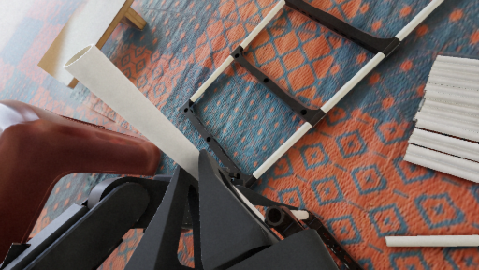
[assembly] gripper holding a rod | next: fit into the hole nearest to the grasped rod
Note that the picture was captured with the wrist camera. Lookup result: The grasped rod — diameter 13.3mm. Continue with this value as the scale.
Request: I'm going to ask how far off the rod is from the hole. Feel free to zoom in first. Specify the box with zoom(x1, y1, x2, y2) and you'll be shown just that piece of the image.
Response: zoom(210, 170, 310, 270)
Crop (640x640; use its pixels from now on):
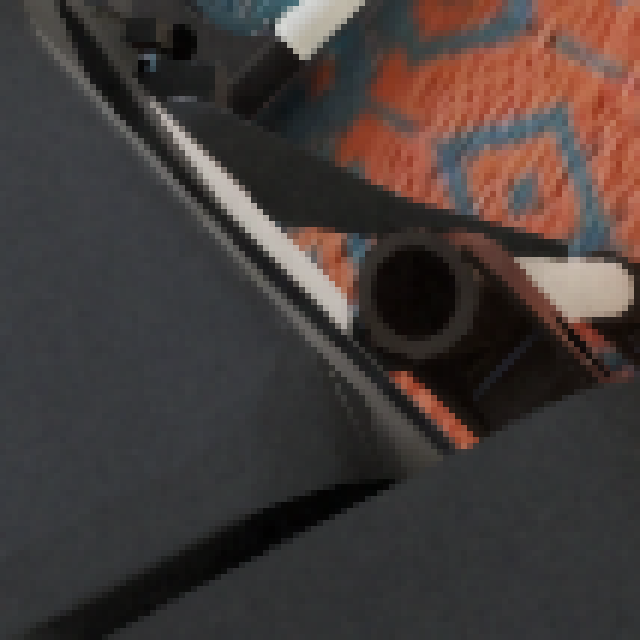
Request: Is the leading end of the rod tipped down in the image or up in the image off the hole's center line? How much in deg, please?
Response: Unclear from this view: somewhere between 32° up and 26° down. I'd look again from closer, or from another side.
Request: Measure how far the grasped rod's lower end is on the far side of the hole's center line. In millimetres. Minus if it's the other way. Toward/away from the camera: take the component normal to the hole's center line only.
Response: +8.7
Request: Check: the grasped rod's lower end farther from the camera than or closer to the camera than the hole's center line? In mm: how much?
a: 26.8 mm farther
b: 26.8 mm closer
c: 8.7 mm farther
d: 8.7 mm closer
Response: c
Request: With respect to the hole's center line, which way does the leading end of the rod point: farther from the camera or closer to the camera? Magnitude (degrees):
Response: Unclear from this view: probably between 48° closer and 10° farther. A closer look or another angle would help.
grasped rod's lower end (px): (304, 323)
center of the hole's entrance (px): (414, 292)
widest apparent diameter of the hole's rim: 93 px
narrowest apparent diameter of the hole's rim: 84 px
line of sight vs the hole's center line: 16°
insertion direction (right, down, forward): [0.41, 0.31, 0.86]
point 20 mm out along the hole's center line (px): (375, 292)
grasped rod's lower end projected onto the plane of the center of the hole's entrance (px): (362, 320)
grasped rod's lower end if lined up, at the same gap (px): (361, 292)
